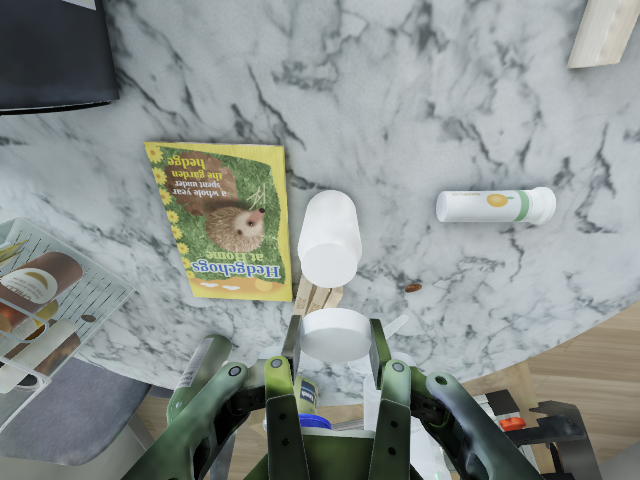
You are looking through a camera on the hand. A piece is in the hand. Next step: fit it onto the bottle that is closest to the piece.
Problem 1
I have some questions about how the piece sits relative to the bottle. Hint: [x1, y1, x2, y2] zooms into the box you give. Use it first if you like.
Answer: [260, 220, 430, 390]
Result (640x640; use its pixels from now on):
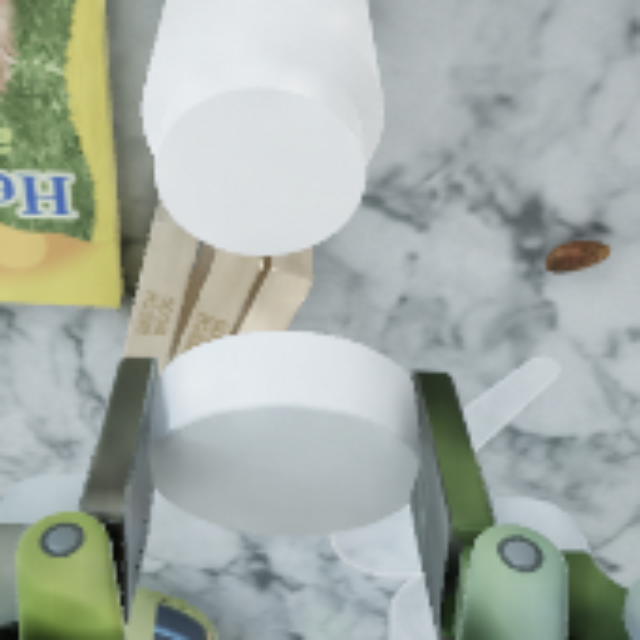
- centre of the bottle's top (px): (259, 176)
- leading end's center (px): (284, 406)
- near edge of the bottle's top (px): (260, 86)
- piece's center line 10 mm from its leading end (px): (284, 460)
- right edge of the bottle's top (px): (366, 179)
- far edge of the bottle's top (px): (259, 256)
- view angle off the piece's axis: 61 degrees
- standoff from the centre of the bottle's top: 33.7 mm
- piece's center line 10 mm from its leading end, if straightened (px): (284, 454)
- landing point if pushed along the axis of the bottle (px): (284, 273)

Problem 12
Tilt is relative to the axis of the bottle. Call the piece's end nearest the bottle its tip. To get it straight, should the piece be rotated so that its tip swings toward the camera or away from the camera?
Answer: Away from the camera

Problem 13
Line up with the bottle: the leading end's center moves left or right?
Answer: left

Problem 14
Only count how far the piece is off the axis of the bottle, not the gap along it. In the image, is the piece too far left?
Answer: No

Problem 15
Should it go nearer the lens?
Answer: Yes
